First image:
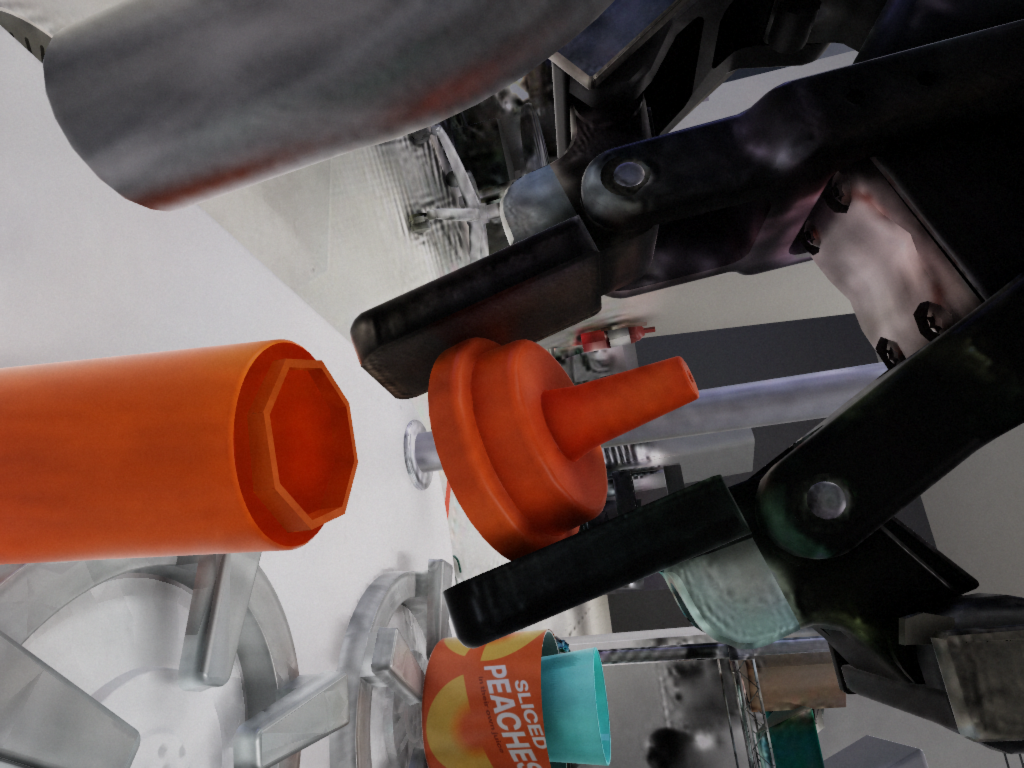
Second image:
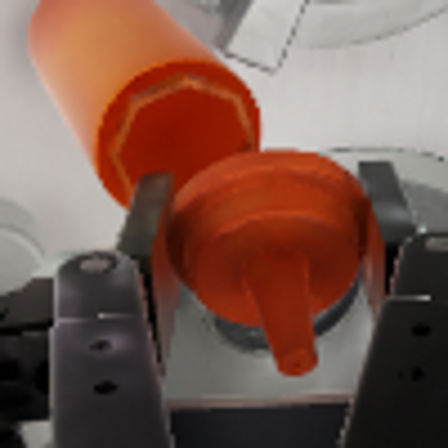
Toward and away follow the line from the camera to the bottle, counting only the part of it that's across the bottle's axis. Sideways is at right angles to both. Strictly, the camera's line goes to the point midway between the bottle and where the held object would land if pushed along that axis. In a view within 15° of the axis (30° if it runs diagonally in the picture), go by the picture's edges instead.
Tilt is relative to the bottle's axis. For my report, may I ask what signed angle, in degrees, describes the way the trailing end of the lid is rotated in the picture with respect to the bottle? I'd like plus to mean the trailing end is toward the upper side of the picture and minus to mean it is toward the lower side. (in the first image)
+16.0°
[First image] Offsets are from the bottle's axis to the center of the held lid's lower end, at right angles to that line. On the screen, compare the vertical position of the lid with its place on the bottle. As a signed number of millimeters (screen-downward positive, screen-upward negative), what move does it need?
-6.1 mm
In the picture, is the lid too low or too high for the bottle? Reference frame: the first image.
It's too low in the picture.
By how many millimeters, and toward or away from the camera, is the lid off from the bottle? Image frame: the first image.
2.7 mm toward the camera.
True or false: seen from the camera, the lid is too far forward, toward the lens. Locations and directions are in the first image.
True
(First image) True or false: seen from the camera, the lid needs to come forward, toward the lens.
False
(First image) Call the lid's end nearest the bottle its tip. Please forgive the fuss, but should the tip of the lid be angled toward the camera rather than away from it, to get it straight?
Yes
